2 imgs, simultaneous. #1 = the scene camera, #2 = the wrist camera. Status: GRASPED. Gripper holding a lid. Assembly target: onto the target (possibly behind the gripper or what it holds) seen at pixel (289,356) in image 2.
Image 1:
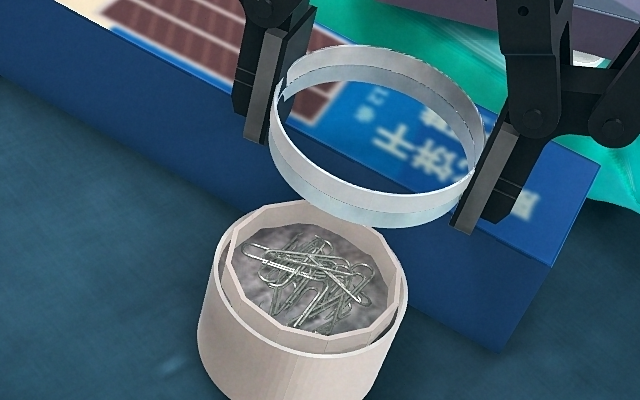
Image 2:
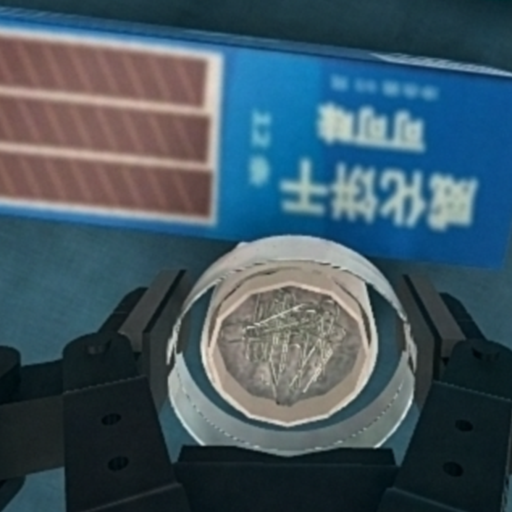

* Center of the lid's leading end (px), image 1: (369, 149)
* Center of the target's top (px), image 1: (315, 265)
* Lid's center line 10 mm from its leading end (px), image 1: (378, 123)
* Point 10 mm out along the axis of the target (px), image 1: (323, 242)
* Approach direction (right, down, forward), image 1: [-0.22, 0.68, 0.70]
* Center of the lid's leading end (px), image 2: (292, 338)
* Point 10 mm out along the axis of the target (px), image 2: (289, 377)
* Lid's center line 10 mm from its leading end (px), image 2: (292, 364)
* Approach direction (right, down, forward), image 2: [-0.03, -0.22, 0.98]
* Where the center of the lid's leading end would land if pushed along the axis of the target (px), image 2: (292, 286)
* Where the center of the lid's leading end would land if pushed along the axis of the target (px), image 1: (346, 214)
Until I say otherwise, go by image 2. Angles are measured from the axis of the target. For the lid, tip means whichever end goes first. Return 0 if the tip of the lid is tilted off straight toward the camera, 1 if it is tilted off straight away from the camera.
0
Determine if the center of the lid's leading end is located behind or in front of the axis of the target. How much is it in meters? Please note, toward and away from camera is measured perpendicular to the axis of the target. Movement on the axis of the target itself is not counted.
In front, 0.0236 m
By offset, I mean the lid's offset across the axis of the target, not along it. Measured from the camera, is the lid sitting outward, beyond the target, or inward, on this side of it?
Inward
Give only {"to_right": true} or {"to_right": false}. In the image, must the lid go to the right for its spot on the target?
{"to_right": false}
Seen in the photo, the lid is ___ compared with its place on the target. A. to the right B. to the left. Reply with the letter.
A
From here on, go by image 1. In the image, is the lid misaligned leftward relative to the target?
No
